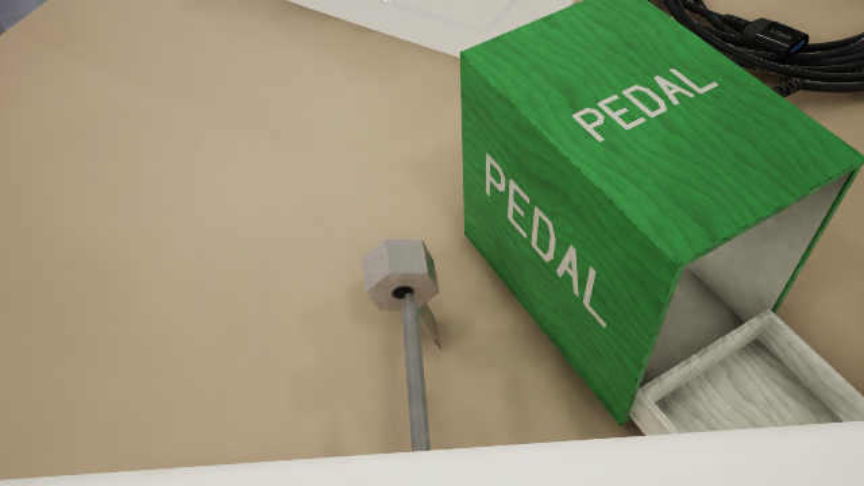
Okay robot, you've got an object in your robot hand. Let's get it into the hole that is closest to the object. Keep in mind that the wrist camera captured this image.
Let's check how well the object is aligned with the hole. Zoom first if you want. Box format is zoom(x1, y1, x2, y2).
zoom(350, 250, 490, 390)
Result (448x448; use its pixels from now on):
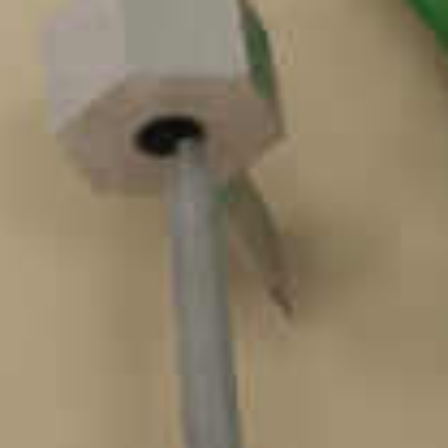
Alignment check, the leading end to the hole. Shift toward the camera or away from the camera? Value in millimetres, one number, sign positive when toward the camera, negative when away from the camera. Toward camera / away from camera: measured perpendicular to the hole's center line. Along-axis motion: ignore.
-2
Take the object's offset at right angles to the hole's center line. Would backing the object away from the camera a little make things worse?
No
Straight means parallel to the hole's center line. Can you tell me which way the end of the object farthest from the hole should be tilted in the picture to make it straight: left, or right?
Right
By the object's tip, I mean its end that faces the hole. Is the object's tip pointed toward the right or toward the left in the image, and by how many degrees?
Toward the right, 3°
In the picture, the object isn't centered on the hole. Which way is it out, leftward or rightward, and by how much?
Rightward, 2 mm
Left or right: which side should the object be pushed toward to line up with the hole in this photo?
left
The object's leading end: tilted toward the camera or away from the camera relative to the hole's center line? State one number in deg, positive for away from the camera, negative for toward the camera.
0
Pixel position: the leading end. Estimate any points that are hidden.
[188, 142]
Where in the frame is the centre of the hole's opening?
[170, 136]
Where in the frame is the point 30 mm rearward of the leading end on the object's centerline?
[207, 380]
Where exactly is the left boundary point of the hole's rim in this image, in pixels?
[139, 141]
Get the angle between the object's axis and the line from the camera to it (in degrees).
55°
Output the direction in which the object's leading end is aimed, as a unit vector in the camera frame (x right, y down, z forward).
[-0.09, -0.78, 0.62]
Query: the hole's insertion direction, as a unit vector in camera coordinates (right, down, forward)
[-0.14, -0.77, 0.62]
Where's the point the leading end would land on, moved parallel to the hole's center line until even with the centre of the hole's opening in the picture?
[185, 123]
